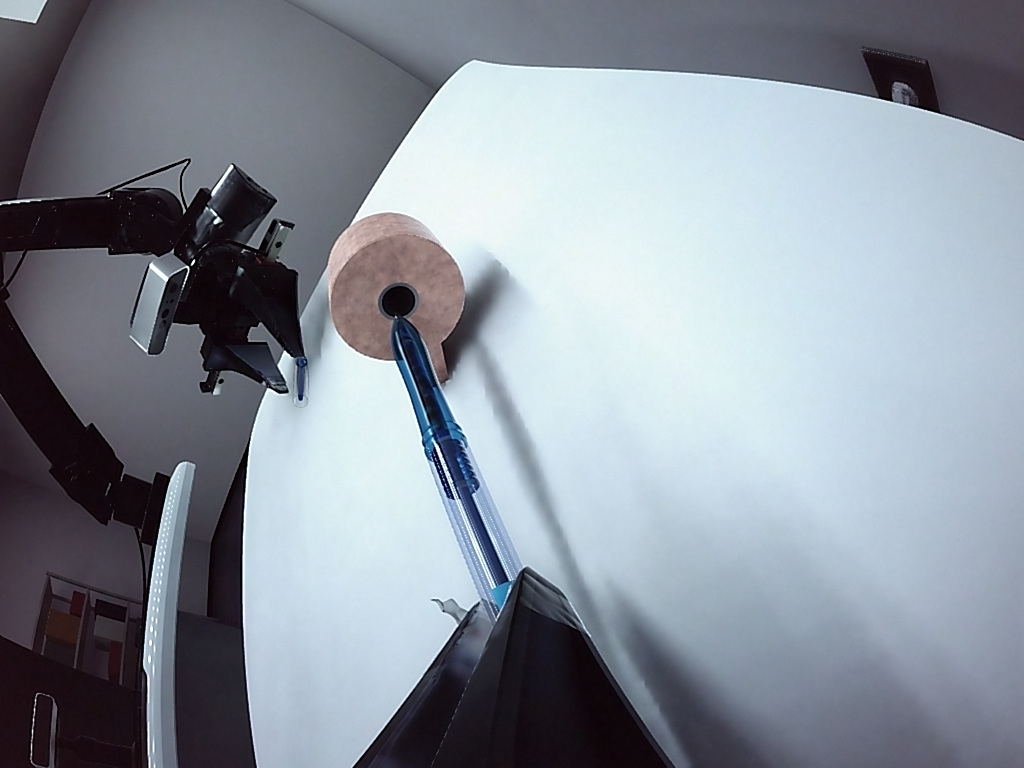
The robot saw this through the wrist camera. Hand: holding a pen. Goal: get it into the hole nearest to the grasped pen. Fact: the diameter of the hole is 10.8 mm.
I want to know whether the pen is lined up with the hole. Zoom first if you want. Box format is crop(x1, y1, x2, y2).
crop(320, 240, 450, 370)
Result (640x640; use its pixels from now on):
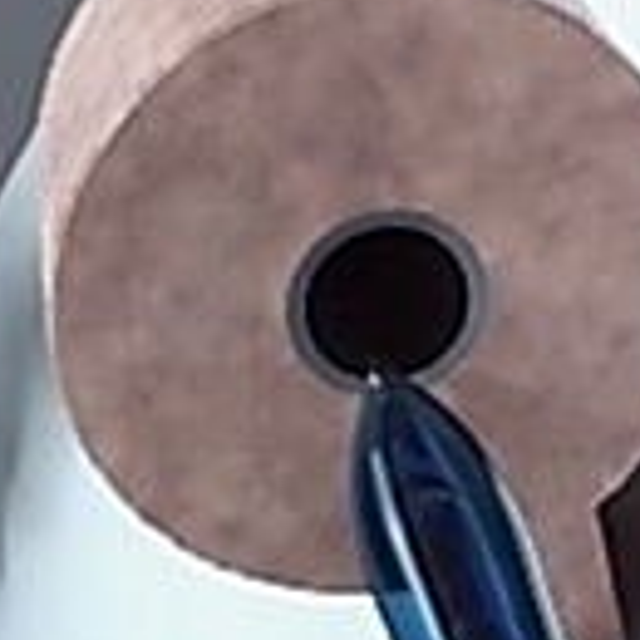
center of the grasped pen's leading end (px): (373, 354)
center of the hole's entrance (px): (387, 305)
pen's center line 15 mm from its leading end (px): (424, 496)
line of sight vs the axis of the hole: 25°
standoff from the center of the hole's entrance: 0.0020 m
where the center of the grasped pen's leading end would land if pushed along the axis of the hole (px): (369, 341)
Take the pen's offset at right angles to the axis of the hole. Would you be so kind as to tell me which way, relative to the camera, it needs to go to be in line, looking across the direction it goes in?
Toward the camera
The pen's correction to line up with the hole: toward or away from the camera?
Toward
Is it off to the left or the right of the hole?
left
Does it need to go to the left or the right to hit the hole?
right
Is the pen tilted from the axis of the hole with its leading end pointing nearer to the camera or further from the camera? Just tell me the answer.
nearer
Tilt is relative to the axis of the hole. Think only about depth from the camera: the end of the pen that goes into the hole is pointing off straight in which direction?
Toward the camera
